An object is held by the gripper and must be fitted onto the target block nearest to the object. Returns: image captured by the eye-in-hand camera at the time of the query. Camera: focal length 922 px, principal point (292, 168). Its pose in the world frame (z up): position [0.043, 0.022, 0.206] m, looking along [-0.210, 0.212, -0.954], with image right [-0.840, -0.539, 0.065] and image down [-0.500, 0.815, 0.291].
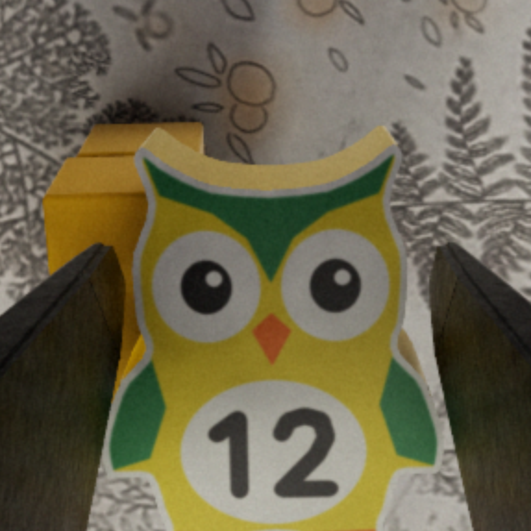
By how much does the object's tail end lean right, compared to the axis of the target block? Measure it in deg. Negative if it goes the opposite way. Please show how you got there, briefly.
Leading end at (273, 319)
10 mm back along its center line: (272, 341)
If it were straight, that would be at (275, 346)
The difference has a component of 3.9 px left
At about 5.95 px/mm, that's 3.9 / 5.95 = 0.7 mm
Its tail end leans asin(0.7 / 10) = 4° that way, so its leading end points right
=> -4
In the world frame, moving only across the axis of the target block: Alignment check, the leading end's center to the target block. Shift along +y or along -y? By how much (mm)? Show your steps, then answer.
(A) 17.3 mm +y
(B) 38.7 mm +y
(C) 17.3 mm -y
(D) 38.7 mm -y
Move right ≈ -26.5 mm, along [-0.89, -0.46, 0.00]
Move to the far side ≈ 5.7 mm, along [-0.46, 0.89, 0.00]
y: -26.5 × -0.46 + 5.7 × 0.89 = 17.3 mm
=> A
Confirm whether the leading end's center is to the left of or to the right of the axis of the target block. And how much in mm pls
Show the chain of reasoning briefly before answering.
Leading end at (273, 319), target block at (125, 322)
Gap along the axis ≈ 7.1 mm
Pushed straight on, it lands at (271, 302)
Its miss has a component of 143.7 px right
Scale that way ≈ 5.43 px/mm
Offset = 143.7 / 5.43 = 26.5 mm
=> Right, 26.5 mm
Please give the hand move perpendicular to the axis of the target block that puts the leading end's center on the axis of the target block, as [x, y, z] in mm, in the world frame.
[20.9, 17.2, 0.0]
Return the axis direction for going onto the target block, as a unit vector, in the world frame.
[0.00, 0.00, -1.00]
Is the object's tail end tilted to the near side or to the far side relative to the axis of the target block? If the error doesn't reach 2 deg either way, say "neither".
Near side
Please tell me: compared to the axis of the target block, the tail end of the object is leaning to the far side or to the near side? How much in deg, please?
Near side, 5 deg
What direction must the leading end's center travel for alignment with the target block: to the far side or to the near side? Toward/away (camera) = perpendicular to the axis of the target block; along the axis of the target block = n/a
Far side
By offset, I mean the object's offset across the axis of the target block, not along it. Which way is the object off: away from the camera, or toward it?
toward
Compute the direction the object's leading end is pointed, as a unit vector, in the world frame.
[-0.10, 0.04, -0.99]
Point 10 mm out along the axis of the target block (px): (119, 348)
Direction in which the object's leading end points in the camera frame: [-0.01, -0.21, 0.98]
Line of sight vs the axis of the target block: 27 deg
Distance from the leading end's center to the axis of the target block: 27.1 mm
